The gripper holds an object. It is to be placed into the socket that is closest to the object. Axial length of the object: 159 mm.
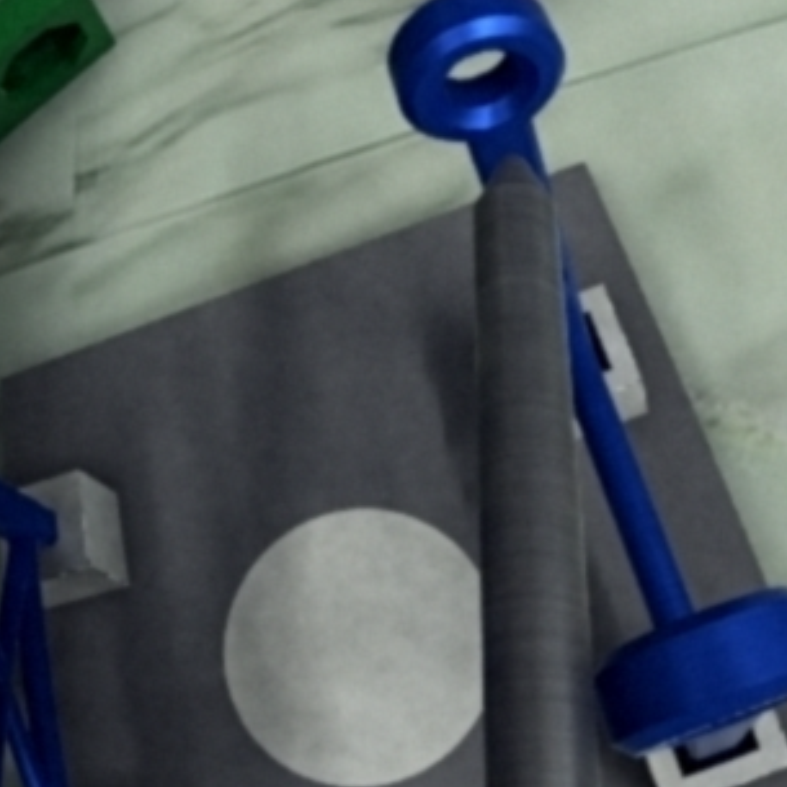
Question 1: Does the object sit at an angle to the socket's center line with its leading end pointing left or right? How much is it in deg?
right, 13°

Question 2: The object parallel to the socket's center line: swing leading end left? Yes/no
yes

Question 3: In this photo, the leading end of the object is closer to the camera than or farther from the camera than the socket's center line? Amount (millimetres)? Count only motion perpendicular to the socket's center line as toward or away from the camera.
closer, 0.3 mm

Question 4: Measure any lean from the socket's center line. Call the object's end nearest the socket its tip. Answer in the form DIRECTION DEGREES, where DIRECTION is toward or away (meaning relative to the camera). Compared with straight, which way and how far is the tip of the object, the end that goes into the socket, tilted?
away 8

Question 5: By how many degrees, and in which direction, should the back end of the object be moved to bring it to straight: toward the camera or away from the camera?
8°, away from the camera

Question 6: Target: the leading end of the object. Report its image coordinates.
(512, 163)

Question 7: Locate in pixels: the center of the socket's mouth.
(486, 90)

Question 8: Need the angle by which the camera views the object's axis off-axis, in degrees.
47°

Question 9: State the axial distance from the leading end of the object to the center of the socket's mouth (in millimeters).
15.5 mm

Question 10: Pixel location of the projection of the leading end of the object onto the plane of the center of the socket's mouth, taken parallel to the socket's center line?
(483, 91)

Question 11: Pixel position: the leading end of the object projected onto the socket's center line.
(515, 163)
